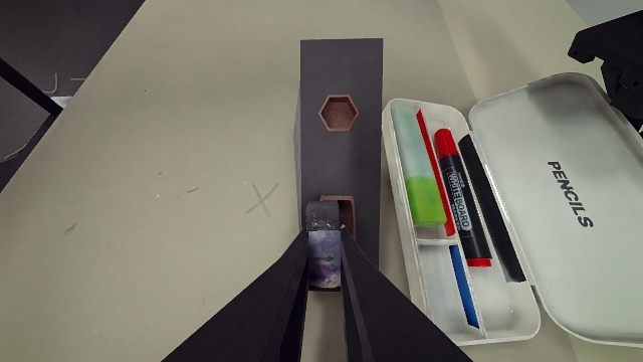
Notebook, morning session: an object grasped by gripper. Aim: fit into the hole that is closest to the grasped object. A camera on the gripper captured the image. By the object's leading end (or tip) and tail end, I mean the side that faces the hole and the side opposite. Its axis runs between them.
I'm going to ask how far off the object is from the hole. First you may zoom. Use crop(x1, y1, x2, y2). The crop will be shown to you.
crop(250, 170, 400, 320)
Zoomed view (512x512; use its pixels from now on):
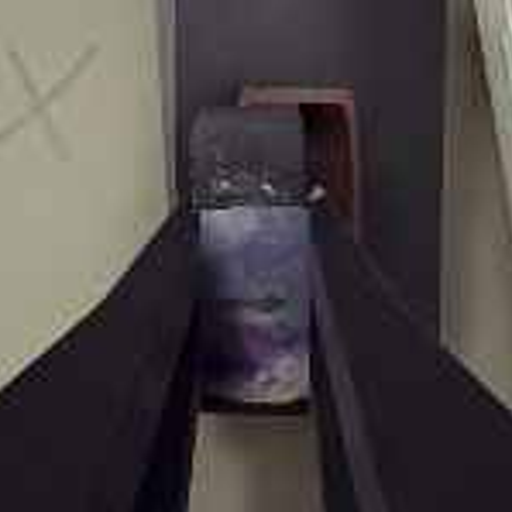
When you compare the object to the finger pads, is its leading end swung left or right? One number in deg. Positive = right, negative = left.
0
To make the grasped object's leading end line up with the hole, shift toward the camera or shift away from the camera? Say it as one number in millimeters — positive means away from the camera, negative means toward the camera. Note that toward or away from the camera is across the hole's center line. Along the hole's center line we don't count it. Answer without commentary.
0.9
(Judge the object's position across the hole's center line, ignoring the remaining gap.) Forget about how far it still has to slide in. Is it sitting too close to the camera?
Yes
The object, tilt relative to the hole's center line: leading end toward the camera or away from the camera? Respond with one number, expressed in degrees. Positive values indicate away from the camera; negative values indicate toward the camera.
0
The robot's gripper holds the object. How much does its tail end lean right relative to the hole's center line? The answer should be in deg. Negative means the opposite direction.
0
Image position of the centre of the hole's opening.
x=299, y=233
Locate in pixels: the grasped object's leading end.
x=257, y=231
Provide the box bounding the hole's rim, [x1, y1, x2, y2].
[240, 104, 357, 359]
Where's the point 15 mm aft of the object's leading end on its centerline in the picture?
x=255, y=269
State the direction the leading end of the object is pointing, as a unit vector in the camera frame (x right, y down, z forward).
[0.04, -0.07, 1.00]
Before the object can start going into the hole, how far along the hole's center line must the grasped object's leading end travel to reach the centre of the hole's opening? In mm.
1.8 mm
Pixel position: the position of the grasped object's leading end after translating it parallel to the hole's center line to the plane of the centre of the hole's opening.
x=257, y=228
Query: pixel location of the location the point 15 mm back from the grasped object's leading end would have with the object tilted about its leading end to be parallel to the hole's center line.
x=255, y=268
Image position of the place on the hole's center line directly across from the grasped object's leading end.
x=300, y=237
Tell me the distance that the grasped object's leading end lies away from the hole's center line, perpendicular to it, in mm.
6.8 mm
